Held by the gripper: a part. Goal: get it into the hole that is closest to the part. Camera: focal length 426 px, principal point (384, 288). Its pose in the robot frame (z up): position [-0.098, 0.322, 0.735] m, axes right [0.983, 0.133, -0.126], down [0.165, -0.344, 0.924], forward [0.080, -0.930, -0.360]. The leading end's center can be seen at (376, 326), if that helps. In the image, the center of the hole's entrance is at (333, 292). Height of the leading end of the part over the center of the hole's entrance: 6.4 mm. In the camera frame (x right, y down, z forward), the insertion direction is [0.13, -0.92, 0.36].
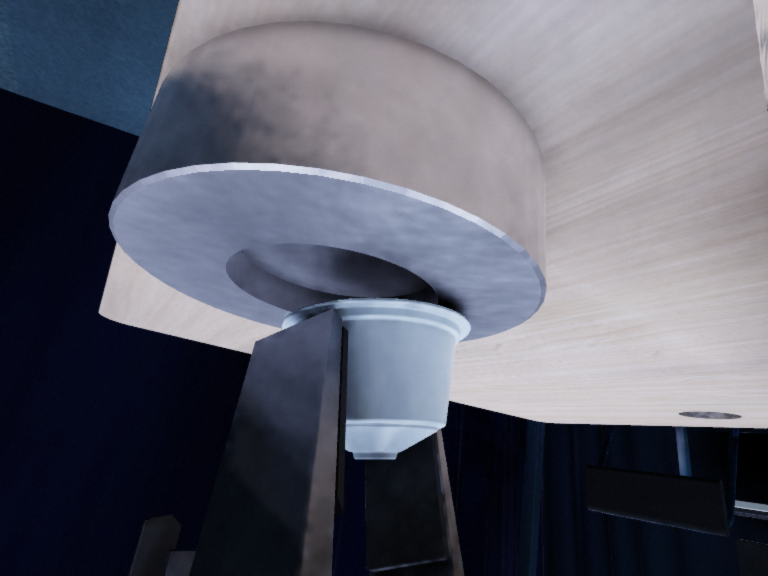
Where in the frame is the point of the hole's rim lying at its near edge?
(333, 247)
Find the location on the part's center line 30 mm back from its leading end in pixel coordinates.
(375, 434)
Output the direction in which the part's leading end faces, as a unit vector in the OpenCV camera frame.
[0.00, -0.93, 0.37]
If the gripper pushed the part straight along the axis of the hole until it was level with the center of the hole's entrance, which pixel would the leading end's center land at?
(379, 306)
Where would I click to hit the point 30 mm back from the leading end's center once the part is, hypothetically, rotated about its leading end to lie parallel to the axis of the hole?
(361, 433)
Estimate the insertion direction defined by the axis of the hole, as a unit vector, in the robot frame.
[0.00, 0.00, -1.00]
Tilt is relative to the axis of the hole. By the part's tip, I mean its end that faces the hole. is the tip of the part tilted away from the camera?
yes
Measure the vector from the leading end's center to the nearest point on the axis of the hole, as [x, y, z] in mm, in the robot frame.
[-14.0, 5.3, 0.0]
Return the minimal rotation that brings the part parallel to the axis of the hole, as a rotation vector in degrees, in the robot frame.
[2, -7, 0]
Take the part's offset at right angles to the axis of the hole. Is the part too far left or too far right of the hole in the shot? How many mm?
Right, 14 mm
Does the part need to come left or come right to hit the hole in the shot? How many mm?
Left, 14 mm
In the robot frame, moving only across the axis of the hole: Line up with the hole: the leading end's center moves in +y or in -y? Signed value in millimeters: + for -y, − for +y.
-5
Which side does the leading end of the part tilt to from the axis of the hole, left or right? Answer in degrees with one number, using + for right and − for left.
-7
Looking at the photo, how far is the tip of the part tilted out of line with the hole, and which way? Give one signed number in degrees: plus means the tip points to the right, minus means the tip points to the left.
-7°
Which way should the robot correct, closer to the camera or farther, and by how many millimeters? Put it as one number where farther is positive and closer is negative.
-6 mm
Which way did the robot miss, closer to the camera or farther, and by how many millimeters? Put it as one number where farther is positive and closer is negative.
+6 mm
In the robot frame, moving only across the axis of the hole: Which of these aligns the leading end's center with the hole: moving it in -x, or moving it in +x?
-x
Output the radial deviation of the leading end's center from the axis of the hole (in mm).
15 mm
